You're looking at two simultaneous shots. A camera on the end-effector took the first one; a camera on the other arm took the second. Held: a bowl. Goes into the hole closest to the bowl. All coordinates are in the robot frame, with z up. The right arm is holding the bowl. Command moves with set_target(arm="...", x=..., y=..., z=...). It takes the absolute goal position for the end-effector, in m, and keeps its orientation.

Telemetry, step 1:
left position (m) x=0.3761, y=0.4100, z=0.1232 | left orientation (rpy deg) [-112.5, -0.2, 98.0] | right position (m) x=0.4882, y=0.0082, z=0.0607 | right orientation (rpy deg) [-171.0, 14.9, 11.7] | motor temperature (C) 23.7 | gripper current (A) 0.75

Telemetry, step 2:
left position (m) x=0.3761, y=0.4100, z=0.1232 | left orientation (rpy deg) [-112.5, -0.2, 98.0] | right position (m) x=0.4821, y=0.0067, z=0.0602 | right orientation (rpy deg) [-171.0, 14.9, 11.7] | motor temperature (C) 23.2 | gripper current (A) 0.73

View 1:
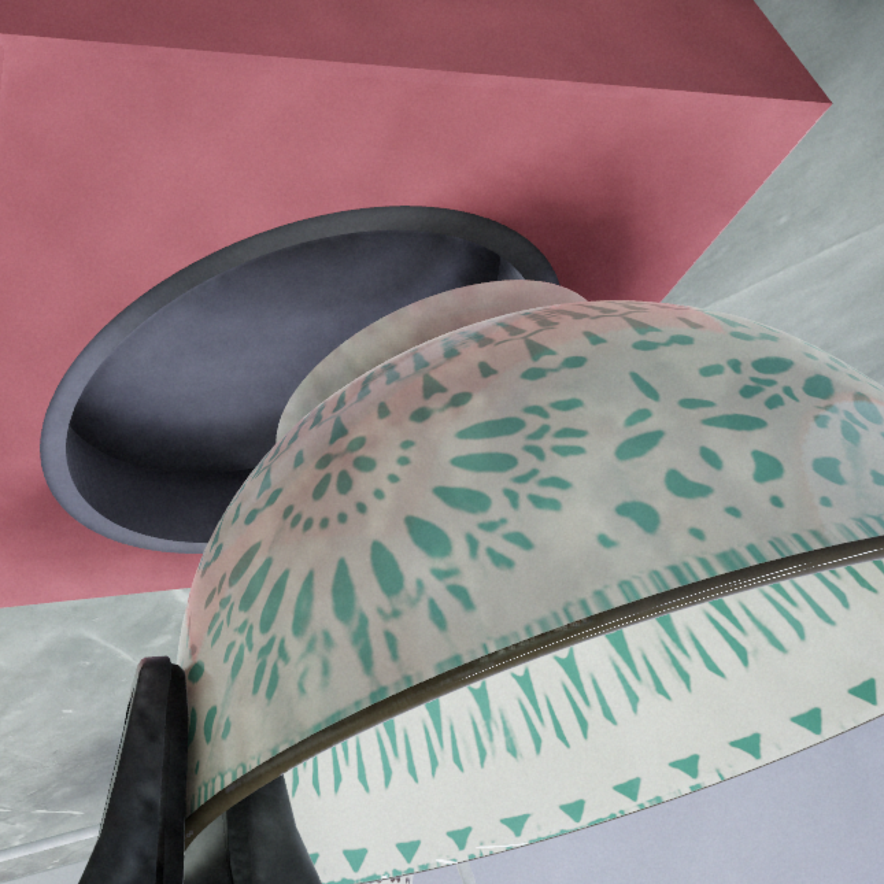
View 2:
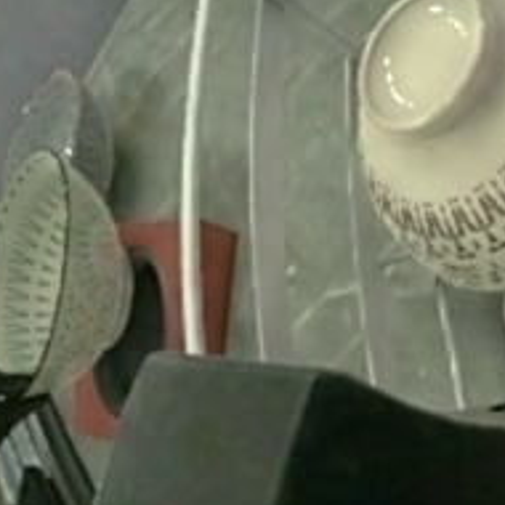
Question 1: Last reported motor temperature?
23.2 C
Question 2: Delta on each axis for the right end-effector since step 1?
x=-0.0061, y=-0.0015, z=-0.0005
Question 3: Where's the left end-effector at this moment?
x=0.3761, y=0.4100, z=0.1232
